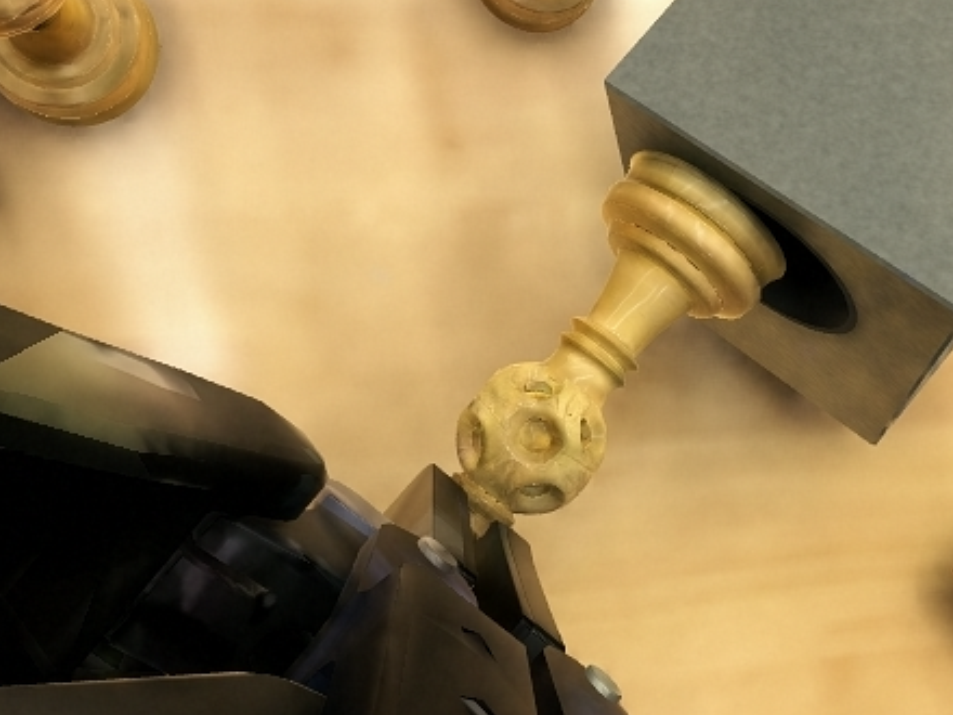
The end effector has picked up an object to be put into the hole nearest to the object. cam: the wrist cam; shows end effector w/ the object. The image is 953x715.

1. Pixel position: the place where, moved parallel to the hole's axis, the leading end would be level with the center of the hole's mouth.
(709, 213)
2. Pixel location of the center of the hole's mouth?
(757, 258)
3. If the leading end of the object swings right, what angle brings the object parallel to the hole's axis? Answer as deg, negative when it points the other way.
+1
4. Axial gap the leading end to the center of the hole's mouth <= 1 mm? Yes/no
yes
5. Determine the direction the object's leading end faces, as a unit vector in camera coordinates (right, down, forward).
[0.63, -0.77, 0.10]
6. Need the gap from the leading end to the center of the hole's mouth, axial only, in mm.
0.9 mm
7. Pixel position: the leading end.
(705, 217)
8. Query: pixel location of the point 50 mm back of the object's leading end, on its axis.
(497, 475)
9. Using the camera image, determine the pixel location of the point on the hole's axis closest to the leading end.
(754, 262)
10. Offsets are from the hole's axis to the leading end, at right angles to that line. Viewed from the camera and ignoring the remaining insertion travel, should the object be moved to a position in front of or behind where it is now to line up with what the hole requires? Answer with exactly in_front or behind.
behind
